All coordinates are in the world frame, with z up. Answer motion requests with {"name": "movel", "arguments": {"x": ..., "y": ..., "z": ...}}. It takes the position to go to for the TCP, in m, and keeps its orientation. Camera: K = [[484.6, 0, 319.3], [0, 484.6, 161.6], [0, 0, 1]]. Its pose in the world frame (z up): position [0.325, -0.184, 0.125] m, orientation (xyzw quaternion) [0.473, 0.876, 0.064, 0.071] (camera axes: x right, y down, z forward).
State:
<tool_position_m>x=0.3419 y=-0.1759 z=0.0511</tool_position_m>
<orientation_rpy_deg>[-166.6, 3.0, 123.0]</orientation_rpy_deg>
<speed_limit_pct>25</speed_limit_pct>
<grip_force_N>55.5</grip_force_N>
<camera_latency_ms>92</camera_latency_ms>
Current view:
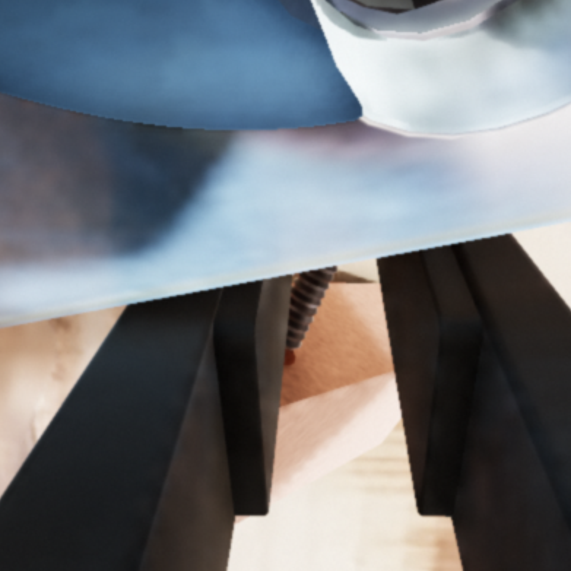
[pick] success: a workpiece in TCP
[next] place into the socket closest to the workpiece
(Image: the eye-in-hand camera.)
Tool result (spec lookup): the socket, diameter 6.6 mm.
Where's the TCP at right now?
x=0.3419 y=-0.1759 z=0.0511

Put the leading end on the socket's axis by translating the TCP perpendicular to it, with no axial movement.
{"name": "movel", "arguments": {"x": 0.3419, "y": -0.1762, "z": 0.0528}}

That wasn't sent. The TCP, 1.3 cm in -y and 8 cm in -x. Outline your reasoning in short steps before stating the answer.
Now at x=0.3419 y=-0.1759 z=0.0511
Move by x=-0.0800 y=-0.0130 z=0.0000
x: 0.3419 - 0.0800 = 0.2619
y: -0.1759 - 0.0130 = -0.1889
z: 0.0511 + 0.0000 = 0.0511
Answer: {"name": "movel", "arguments": {"x": 0.2619, "y": -0.1889, "z": 0.0511}}
